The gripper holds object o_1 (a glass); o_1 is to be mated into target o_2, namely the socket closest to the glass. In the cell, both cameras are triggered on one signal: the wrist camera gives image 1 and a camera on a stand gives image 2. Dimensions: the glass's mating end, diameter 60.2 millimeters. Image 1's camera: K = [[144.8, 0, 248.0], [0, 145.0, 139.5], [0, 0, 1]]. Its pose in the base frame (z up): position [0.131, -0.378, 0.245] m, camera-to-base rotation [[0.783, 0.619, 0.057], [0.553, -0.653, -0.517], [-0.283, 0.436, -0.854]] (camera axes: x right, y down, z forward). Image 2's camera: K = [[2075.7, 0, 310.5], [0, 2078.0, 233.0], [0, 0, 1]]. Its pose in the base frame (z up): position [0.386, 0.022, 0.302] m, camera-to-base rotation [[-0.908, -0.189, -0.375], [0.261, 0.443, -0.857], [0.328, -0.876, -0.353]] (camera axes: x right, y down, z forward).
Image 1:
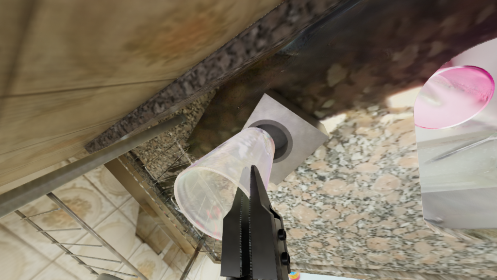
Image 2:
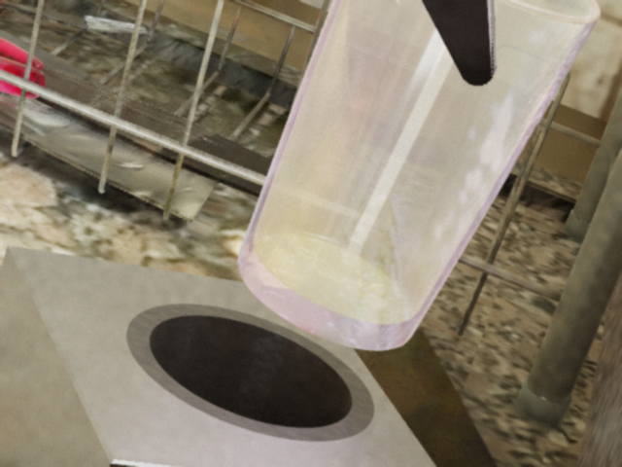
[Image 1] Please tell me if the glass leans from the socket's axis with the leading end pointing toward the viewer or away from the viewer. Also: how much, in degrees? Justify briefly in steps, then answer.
If it were straight, the glass would be seen about 32° from end-on
It's seen about 29° from end-on
Its back end leans 32 - 29 = 3° toward the viewer, so its leading end points away from the viewer
Answer: away, 3°
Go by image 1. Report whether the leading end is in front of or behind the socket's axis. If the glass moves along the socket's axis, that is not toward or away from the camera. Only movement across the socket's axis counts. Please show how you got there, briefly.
Image 1: leading end at x=255, y=145, socket at x=267, y=143
Image 2: leading end at x=322, y=300, socket at x=251, y=369
Let g be the gap along the axis, d the offset away from image 1's camera, and s the offset to the right in image 1
s ≈ -14.1 mm
In image 1 it looks 9.4 mm out along the axis: 0.49 g + 0.87 d + 0.06 s = 9.4
In image 2 it looks 25.8 mm out along the axis: 0.91 g + 0.32 d - 0.27 s = 25.8
Solving: g = 25.0 mm, d = -2.3 mm
Answer: in front
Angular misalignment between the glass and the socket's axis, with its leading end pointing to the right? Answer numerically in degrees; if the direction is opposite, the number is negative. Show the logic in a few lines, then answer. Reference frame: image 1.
Leading end at x=255, y=145
50 mm back along its center line: x=242, y=164
If it were straight, that would be at x=244, y=167
The difference has a component of 2.5 px to the left
At about 0.92 px/mm, that's 2.5 / 0.92 = 2.7 mm
Its back end leans asin(2.7 / 50) = 3° that way, so its leading end points to the right
Answer: 3
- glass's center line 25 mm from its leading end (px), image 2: x=357, y=227
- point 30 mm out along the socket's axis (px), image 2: x=285, y=279
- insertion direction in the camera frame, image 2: [-0.33, 0.88, 0.35]
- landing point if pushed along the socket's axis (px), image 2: x=294, y=374
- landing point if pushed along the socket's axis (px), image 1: x=259, y=138
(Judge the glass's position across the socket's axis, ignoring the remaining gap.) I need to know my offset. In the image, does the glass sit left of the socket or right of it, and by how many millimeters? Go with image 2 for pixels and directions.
Right of it, 12.2 mm
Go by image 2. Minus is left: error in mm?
12.2 mm
